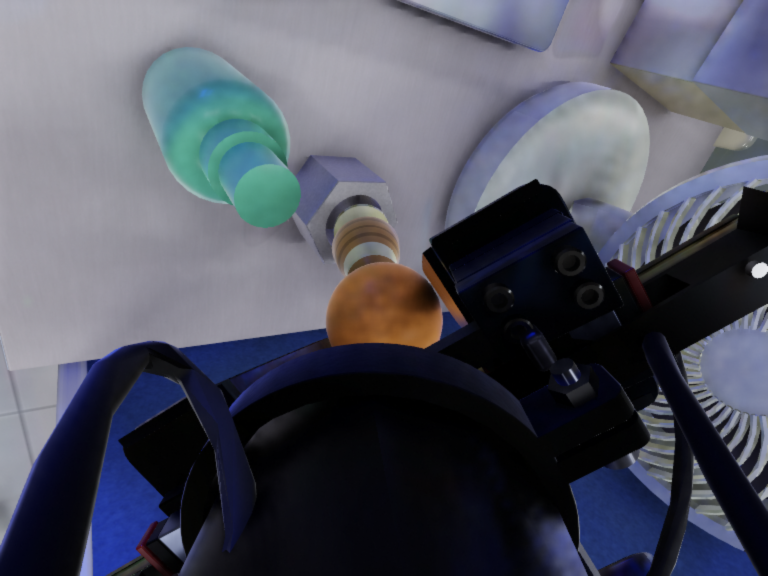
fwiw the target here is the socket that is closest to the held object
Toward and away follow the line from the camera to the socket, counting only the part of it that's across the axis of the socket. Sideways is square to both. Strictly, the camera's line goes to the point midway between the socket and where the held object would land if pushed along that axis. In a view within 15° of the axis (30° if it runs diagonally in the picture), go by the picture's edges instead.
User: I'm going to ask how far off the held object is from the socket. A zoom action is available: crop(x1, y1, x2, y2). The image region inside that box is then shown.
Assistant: crop(260, 130, 550, 420)
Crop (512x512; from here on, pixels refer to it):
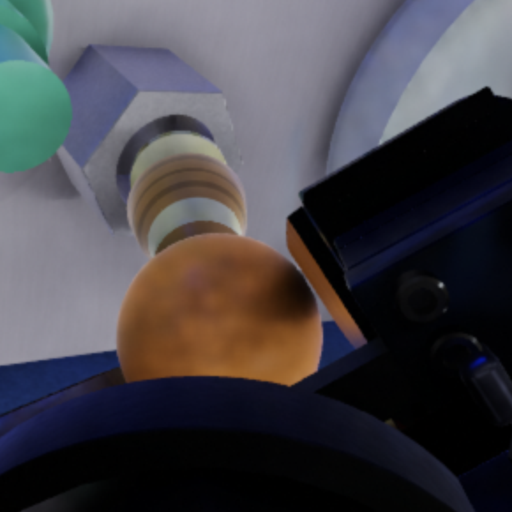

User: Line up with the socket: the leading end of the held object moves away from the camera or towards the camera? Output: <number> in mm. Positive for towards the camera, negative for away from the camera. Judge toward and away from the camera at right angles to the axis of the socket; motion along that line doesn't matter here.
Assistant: +0.3

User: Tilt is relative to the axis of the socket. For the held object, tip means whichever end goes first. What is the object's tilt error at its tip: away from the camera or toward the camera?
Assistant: The tip is off by 16° away from the camera.

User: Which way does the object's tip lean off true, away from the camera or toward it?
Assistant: Away

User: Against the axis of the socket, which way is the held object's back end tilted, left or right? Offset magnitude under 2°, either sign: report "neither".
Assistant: Left

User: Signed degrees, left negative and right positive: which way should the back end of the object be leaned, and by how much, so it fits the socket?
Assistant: +13°
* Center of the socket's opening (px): [167, 166]
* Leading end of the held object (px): [179, 176]
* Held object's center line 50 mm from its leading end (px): [200, 260]
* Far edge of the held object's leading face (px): [207, 210]
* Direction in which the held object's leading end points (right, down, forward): [-0.15, -0.53, 0.83]
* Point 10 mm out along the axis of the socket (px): [181, 181]
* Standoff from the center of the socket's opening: 7.1 mm
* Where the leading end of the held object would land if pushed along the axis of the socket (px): [168, 166]
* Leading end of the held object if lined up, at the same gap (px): [177, 177]
